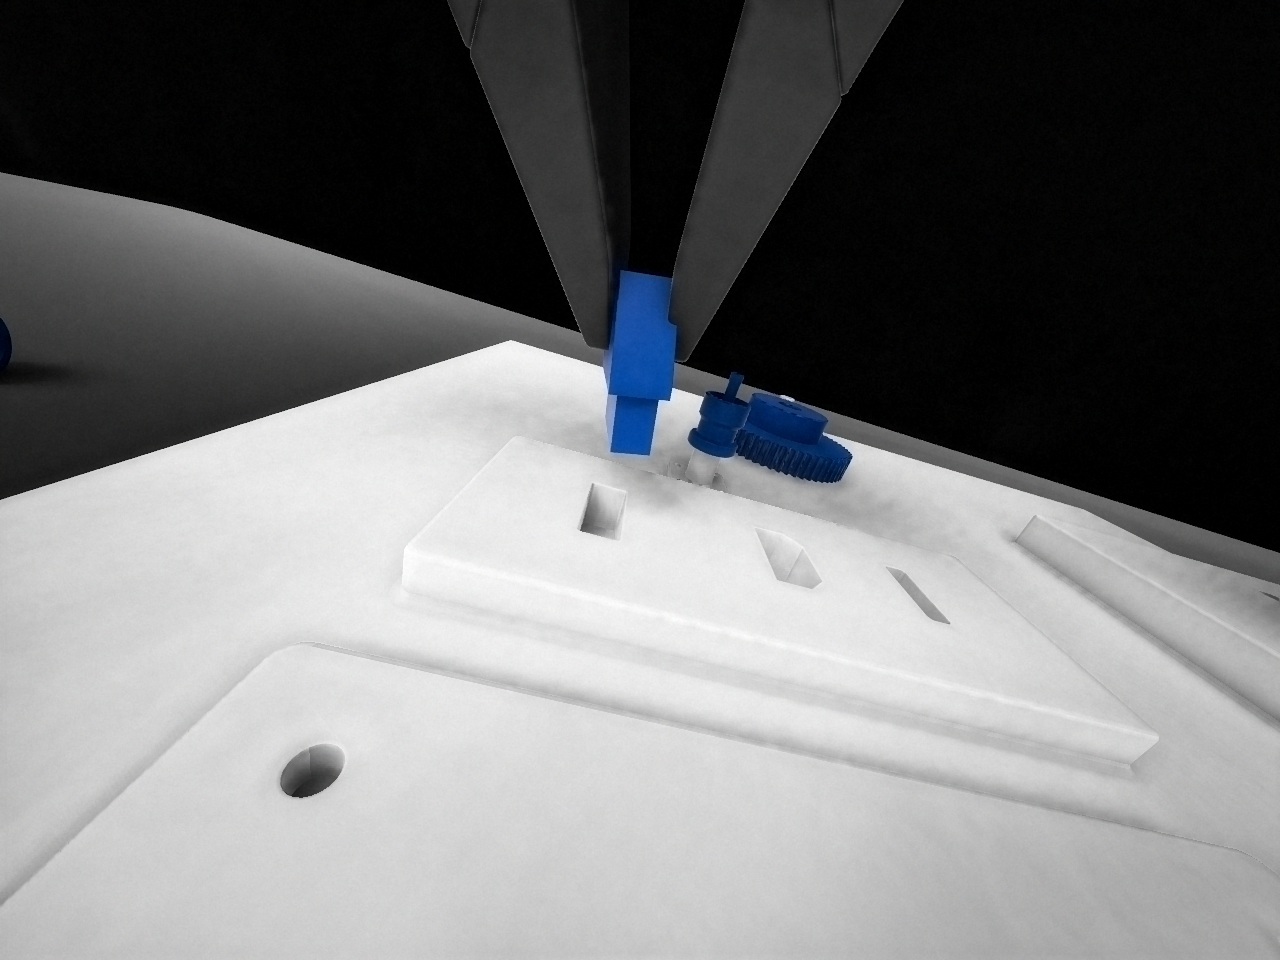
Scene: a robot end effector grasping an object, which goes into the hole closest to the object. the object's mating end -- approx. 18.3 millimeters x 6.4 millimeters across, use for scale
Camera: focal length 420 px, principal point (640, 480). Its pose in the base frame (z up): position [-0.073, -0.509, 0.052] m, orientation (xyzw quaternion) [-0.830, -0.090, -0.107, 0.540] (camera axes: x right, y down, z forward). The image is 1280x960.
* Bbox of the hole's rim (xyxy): [577, 481, 627, 540]
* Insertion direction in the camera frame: [-0.27, 0.88, 0.39]

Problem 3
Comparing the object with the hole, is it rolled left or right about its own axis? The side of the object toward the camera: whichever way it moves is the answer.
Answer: Right

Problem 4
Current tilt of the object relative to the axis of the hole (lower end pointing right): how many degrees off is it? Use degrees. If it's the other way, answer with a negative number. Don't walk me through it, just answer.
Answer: +8

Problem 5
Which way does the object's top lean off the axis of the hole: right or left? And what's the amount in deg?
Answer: 8° left
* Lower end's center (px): (625, 434)

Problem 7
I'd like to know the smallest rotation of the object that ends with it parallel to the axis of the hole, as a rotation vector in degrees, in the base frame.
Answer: [-2, 8, 0]

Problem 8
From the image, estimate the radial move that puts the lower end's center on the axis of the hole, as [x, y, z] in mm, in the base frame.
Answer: [0.1, -2.1, 0.0]
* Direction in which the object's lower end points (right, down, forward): [-0.14, 0.89, 0.43]
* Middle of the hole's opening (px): (605, 508)

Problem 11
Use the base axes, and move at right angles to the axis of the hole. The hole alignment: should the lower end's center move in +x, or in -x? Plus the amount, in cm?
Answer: 0.0 cm
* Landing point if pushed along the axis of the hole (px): (605, 502)

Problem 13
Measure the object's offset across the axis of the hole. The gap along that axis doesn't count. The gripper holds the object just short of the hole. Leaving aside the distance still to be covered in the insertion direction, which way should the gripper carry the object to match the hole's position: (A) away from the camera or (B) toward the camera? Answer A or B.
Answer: B

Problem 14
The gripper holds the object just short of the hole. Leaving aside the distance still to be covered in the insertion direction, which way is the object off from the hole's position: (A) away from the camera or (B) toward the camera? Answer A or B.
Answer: A
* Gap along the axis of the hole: 1.4 cm
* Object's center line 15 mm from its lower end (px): (636, 348)

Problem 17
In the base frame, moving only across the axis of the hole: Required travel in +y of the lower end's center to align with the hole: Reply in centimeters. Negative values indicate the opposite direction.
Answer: -0.2
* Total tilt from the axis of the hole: 8°
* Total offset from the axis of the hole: 0.2 cm
